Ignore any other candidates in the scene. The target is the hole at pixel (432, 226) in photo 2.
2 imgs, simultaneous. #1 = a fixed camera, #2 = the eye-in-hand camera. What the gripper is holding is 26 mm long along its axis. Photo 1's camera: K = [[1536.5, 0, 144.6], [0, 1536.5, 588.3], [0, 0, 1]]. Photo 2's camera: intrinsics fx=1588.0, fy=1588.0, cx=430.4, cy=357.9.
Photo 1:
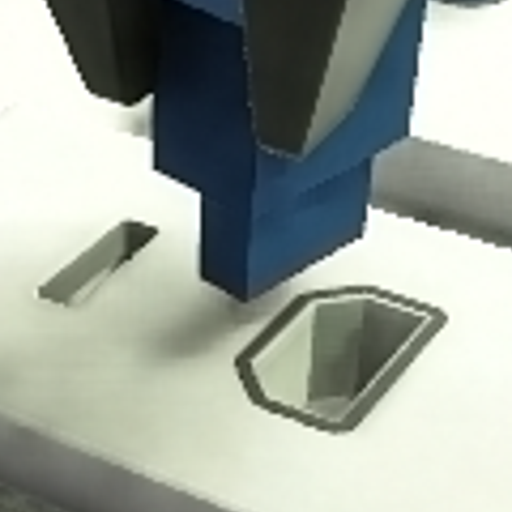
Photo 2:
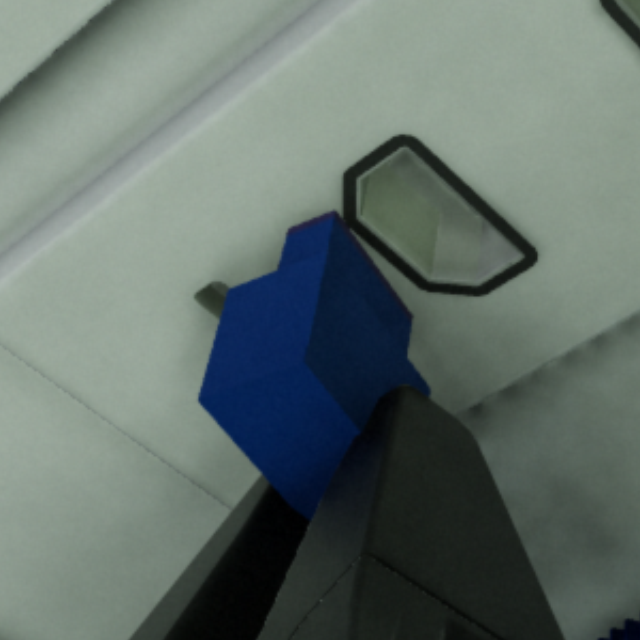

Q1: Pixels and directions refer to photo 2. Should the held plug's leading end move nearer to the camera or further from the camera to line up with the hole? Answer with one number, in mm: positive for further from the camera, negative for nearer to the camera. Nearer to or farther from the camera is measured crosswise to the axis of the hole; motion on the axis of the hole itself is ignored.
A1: -4.4

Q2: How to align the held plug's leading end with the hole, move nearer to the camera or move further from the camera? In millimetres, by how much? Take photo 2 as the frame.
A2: 4.4 mm nearer

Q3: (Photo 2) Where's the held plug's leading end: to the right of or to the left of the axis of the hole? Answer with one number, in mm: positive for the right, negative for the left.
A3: -8.6

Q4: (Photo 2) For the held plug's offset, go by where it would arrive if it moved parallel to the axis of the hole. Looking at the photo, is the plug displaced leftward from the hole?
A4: Yes

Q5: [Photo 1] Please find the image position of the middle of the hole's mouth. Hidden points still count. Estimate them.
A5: (335, 350)

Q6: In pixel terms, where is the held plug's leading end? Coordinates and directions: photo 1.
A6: (275, 251)

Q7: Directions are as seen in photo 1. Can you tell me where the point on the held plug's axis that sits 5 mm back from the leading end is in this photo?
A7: (278, 204)

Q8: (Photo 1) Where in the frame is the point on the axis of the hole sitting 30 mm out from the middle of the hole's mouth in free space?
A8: (364, 36)

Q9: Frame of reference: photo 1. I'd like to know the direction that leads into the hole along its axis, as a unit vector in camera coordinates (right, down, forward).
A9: [0.01, 0.72, 0.70]

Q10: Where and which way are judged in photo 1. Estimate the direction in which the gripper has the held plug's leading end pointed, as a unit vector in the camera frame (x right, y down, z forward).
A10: [0.00, 0.72, 0.70]

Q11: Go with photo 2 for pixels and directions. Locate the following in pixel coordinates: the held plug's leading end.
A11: (344, 276)

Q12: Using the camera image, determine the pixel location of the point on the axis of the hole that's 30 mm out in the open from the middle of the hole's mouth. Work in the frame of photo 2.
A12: (404, 426)

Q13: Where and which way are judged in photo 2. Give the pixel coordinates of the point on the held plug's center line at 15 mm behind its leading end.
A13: (325, 372)

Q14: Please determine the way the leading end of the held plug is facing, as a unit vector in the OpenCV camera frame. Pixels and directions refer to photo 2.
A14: [0.09, -0.69, 0.72]

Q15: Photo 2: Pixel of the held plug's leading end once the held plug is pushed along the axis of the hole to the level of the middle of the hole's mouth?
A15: (350, 243)

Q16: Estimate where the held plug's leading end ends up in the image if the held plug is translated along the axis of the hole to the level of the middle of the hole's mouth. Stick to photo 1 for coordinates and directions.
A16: (272, 301)

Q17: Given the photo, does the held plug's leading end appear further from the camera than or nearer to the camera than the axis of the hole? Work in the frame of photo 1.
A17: further

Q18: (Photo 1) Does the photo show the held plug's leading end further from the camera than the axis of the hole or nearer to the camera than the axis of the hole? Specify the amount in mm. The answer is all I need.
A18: 7.4 mm further
